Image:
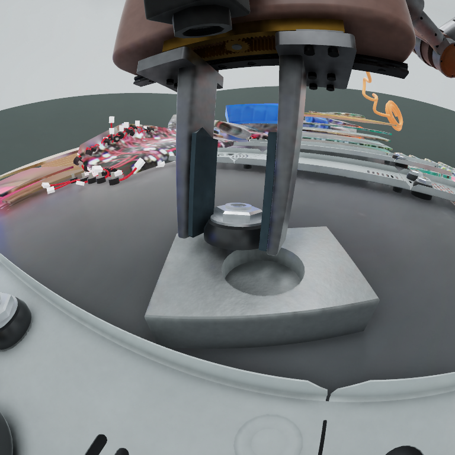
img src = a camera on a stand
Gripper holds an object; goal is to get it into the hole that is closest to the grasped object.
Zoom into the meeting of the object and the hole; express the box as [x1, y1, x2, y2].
[140, 140, 340, 340]
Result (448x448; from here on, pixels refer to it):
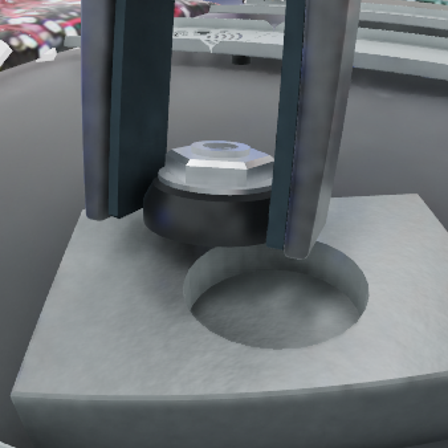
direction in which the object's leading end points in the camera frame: [-0.03, 0.96, 0.28]
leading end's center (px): x=217, y=219
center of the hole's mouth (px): x=276, y=283
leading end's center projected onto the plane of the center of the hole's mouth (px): x=217, y=237

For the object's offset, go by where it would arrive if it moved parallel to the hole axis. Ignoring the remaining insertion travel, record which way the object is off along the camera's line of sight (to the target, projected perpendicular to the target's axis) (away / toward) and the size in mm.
Away, 15.6 mm

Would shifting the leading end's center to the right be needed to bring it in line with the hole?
yes

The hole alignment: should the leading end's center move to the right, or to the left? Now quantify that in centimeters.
right, 1.12 cm
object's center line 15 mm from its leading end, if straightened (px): x=214, y=150
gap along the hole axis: 0.43 cm

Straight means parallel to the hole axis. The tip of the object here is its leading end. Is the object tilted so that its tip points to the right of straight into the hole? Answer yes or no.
no

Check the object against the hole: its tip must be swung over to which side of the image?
Right

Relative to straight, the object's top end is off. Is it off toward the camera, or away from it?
away
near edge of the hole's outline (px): x=281, y=349
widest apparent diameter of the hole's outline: 186 px
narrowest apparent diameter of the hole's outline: 115 px
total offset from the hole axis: 1.92 cm
